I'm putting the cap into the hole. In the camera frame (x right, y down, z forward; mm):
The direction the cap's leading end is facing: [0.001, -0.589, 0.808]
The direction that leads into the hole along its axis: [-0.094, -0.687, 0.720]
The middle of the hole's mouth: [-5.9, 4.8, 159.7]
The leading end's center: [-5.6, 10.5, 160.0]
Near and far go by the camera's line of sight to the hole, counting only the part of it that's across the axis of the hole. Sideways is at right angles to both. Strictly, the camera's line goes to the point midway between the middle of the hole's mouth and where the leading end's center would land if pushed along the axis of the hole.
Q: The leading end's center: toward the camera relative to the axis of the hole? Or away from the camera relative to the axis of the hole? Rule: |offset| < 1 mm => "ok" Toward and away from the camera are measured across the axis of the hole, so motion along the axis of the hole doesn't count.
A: away
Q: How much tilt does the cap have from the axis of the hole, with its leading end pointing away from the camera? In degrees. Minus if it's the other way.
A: 7.8
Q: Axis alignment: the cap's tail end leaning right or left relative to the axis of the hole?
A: left
